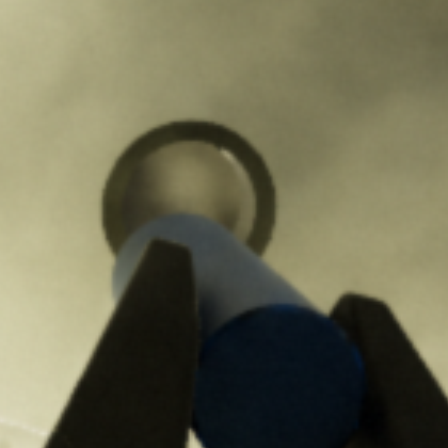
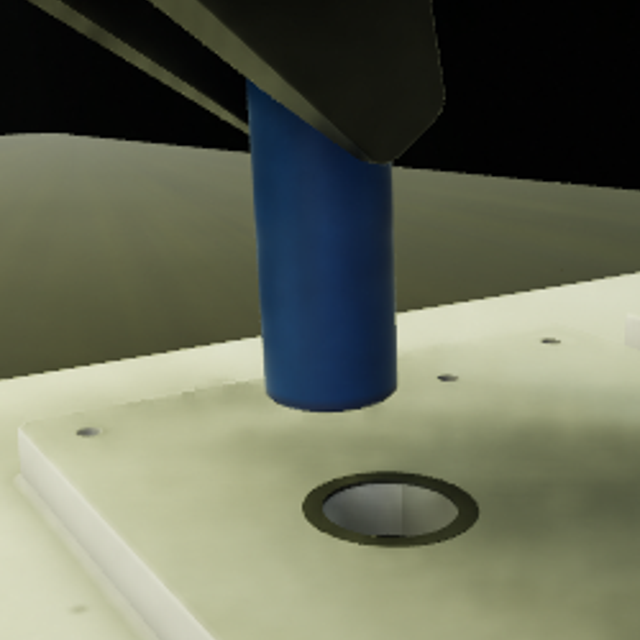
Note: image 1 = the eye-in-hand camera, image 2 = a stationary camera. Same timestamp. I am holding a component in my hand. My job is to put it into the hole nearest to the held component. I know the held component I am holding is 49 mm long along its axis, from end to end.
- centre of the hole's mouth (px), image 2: [389, 506]
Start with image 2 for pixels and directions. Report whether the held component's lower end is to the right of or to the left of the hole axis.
left
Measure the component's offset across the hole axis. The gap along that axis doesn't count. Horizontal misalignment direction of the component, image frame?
left
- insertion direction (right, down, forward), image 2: [0.02, 0.97, 0.26]
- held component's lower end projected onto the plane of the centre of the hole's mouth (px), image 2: [332, 512]
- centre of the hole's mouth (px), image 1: [189, 209]
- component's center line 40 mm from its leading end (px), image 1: [255, 368]
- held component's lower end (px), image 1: [179, 280]
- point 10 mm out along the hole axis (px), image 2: [390, 432]
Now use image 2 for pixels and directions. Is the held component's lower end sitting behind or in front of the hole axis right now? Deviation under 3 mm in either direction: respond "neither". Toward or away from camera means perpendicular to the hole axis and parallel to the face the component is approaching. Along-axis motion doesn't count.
neither
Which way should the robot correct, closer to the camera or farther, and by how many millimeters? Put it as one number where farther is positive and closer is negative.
+2 mm
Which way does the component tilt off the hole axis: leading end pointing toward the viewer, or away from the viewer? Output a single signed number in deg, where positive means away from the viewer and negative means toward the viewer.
1
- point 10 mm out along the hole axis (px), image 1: [206, 220]
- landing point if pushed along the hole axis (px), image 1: [154, 258]
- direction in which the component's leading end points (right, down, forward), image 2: [0.05, 0.96, 0.27]
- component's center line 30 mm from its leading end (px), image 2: [320, 142]
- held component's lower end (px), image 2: [331, 390]
